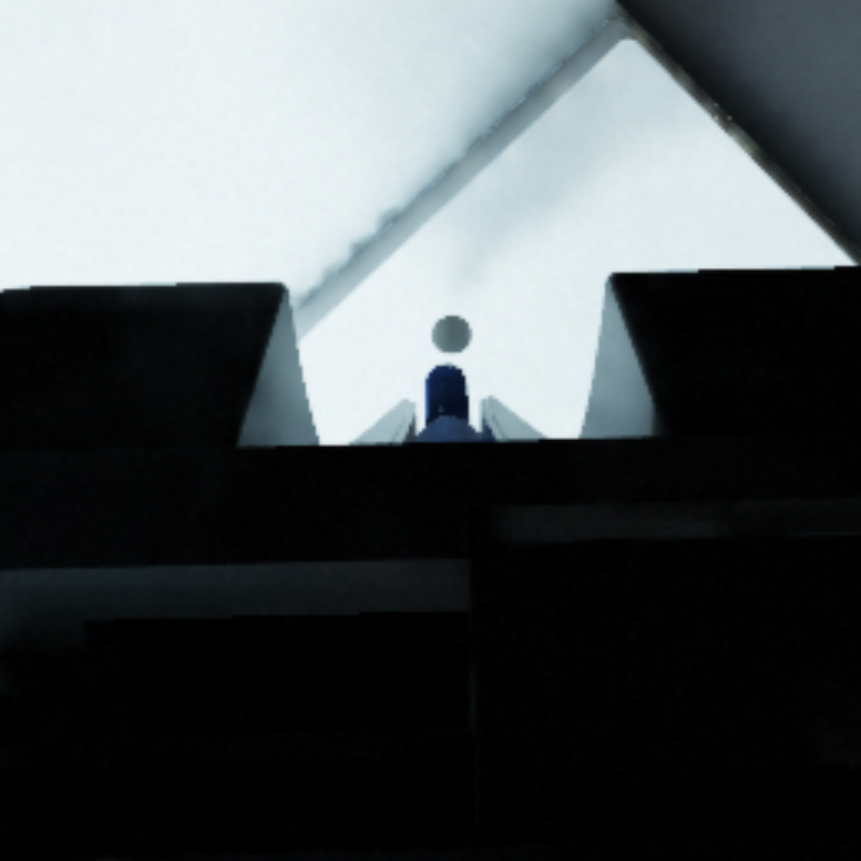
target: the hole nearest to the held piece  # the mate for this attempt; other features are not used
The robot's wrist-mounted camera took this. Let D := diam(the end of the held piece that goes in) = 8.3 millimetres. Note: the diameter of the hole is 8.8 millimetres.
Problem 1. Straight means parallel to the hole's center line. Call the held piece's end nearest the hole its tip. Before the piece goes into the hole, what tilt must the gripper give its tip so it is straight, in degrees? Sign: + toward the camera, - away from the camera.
+8.7°
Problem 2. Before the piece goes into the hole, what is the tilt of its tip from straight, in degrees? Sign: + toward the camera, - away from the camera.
-8.7°
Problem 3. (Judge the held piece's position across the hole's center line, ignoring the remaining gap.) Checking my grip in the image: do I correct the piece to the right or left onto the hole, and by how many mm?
Right, 1.6 mm
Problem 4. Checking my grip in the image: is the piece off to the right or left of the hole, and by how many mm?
Left, 1.6 mm
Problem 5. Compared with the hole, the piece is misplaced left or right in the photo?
Left
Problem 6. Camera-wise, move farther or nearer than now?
Farther
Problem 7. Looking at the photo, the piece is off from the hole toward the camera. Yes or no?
Yes
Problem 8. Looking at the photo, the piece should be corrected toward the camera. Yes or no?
No
